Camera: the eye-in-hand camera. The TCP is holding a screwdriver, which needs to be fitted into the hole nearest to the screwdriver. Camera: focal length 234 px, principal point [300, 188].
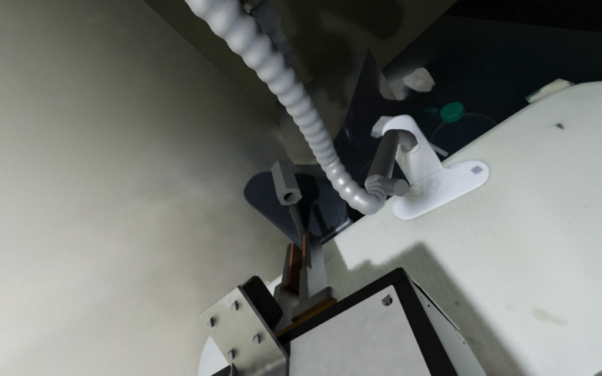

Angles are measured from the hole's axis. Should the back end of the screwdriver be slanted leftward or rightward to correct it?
It should be slanted leftward.

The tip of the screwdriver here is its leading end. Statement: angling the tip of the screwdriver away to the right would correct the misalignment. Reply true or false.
true

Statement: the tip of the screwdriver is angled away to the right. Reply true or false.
false

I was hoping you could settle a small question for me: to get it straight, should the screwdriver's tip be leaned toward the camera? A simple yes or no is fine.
No

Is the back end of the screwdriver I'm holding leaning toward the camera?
No.

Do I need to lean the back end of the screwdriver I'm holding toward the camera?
Yes.
